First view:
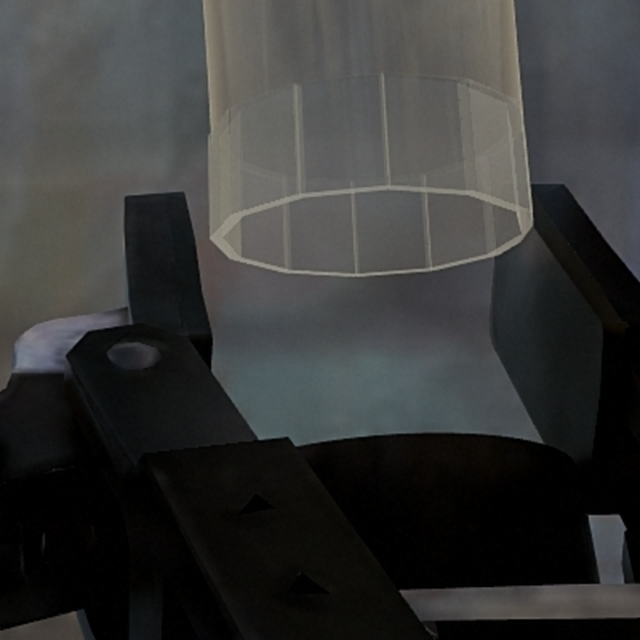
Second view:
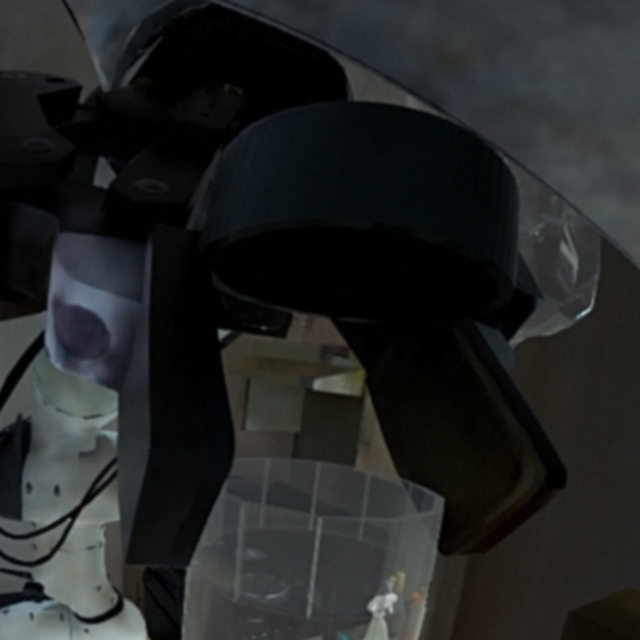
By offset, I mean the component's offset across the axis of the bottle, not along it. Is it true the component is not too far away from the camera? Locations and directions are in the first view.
No

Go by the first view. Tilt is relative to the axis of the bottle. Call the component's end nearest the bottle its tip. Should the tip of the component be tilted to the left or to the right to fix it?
The tip should be tilted to the right.

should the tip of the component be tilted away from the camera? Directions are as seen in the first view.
no

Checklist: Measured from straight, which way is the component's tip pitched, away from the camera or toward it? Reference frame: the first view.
The tip is pitched 8° away from the camera.
